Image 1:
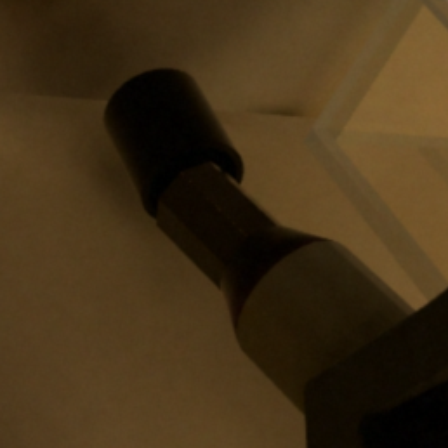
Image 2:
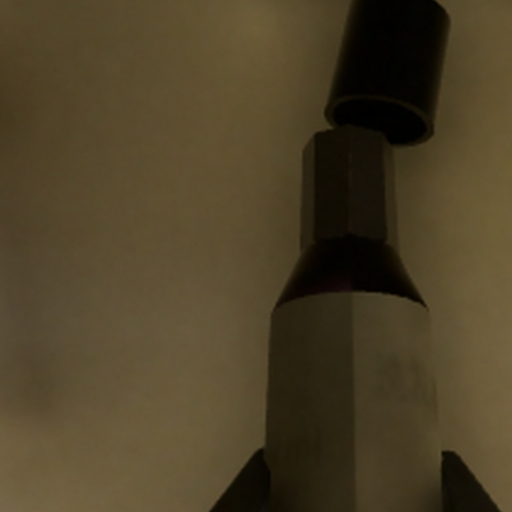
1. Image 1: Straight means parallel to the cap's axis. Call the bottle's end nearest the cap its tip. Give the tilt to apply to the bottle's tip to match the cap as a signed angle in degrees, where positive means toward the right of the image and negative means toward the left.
+13.7°
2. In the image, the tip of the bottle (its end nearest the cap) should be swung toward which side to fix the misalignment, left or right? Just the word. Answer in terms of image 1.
right
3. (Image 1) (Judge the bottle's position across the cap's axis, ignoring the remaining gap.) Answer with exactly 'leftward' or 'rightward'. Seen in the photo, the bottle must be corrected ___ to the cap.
rightward
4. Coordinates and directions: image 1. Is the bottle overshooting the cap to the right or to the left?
left
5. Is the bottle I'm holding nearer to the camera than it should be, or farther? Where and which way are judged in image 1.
It's nearer than it should be.
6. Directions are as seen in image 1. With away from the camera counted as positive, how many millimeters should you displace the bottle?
4.6 mm
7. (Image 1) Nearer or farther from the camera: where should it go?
farther
